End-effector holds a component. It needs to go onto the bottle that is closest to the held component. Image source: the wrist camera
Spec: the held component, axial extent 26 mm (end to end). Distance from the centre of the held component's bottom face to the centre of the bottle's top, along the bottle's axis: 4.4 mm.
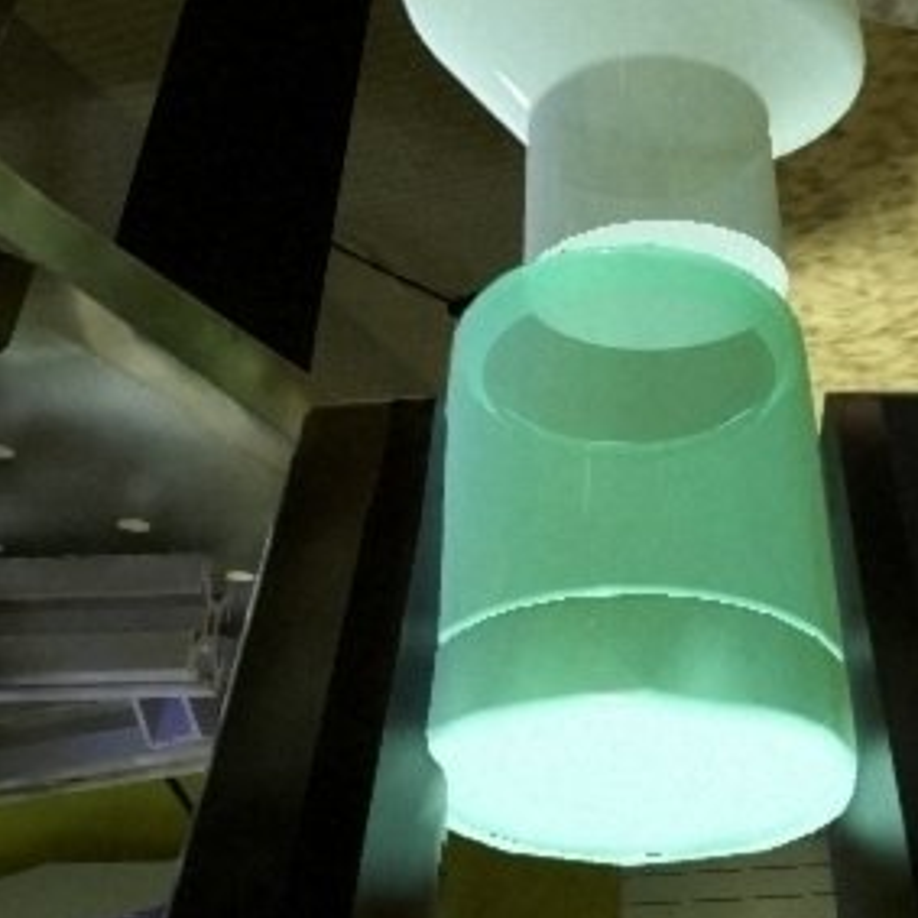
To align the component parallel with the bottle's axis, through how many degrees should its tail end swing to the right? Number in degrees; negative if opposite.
0.7
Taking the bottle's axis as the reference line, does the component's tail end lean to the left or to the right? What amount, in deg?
0.7° left
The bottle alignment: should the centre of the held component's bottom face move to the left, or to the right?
Right
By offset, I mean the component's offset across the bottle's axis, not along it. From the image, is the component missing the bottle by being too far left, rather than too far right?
Yes
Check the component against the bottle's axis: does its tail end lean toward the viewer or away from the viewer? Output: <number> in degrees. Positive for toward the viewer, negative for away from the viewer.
9.6
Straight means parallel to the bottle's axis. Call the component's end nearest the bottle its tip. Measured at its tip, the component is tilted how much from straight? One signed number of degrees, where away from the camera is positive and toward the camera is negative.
+9.6°
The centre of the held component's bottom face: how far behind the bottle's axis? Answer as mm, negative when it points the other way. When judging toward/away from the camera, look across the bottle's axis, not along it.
0
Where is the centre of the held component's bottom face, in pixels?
[628, 354]
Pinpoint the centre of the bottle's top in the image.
[655, 290]
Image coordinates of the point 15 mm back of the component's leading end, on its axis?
[630, 582]
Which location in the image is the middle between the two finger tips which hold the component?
[630, 509]
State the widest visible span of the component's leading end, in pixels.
351
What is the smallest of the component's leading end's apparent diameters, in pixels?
207
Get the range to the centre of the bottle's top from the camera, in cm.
8.2 cm
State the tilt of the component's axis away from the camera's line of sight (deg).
54.7
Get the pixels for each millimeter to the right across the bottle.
15.0
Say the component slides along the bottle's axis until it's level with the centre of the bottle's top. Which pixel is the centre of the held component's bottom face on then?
[627, 293]
